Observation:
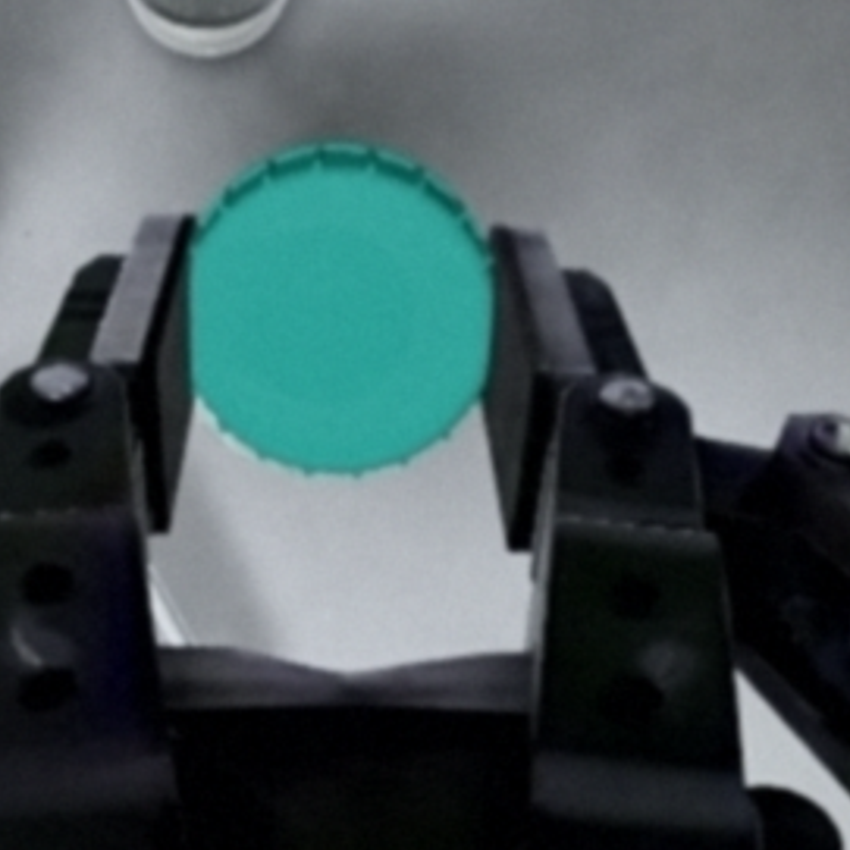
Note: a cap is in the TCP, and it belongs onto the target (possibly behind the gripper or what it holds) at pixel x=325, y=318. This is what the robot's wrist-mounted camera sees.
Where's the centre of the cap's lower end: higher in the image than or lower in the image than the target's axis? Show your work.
Leading end at [337, 302], target at [325, 318]
Gap along the axis ≈ 19.0 mm
Pushed straight on, it lands at [322, 301]
Its miss has a component of 17.0 px toward the top of the picture
Scale that way ≈ 6.99 px/mm
Offset = 17.0 / 6.99 = 2.4 mm
Answer: higher
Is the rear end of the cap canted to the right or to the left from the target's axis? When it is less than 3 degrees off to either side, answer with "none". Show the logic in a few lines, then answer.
Leading end at [337, 302]
10 mm back along its center line: [338, 326]
If it were straight, that would be at [347, 302]
The difference has a component of 9.2 px to the left
At about 8.43 px/mm, that's 9.2 / 8.43 = 1.1 mm
Its rear end leans asin(1.1 / 10) = 6° that way, so its leading end points to the right
Answer: left
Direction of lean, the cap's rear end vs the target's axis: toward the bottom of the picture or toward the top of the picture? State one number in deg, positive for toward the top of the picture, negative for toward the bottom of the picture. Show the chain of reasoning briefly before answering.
Leading end at [337, 302]
10 mm back along its center line: [338, 326]
If it were straight, that would be at [347, 302]
The difference has a component of 24.1 px toward the bottom of the picture
At about 8.49 px/mm, that's 24.1 / 8.49 = 2.8 mm
Its rear end leans asin(2.8 / 10) = 16° that way, so its leading end points toward the top of the picture
Answer: -16
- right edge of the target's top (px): [486, 317]
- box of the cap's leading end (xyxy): [180, 143, 495, 448]
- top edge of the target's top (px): [325, 153]
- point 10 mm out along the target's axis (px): [333, 319]
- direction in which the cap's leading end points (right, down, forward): [-0.05, -0.27, 0.96]
